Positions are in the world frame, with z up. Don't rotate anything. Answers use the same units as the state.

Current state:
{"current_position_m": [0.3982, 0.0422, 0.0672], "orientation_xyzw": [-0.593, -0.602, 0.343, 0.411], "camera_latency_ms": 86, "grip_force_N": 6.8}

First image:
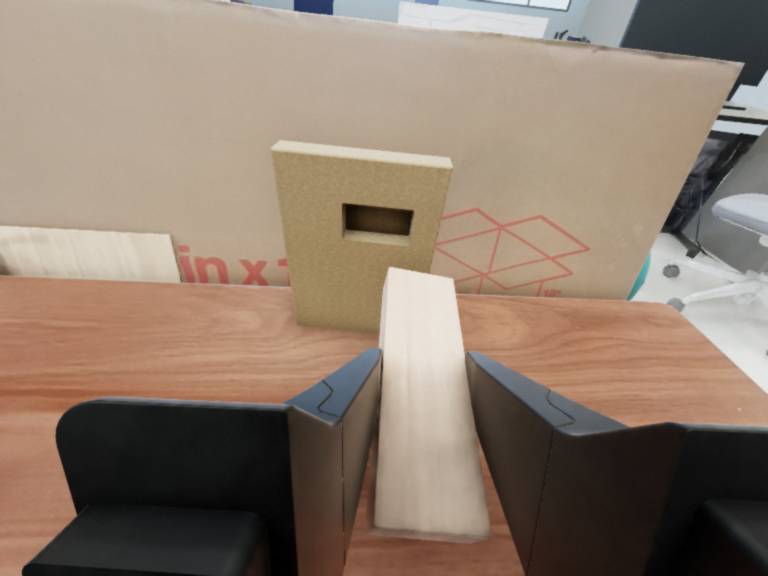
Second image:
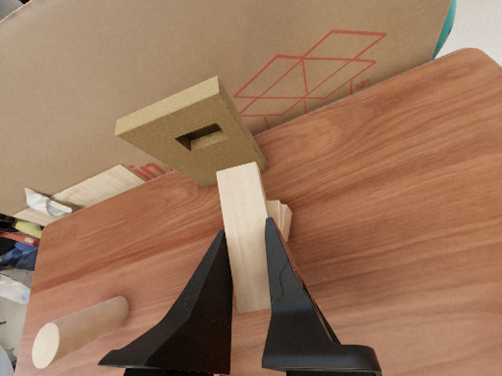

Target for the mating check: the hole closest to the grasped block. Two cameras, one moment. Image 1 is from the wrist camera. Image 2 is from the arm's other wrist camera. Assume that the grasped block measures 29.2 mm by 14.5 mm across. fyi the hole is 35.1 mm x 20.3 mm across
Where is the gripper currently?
[0.3982, 0.0422, 0.0672]
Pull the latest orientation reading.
[-0.593, -0.602, 0.343, 0.411]
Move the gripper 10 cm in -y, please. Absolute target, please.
[0.3982, -0.0578, 0.0672]
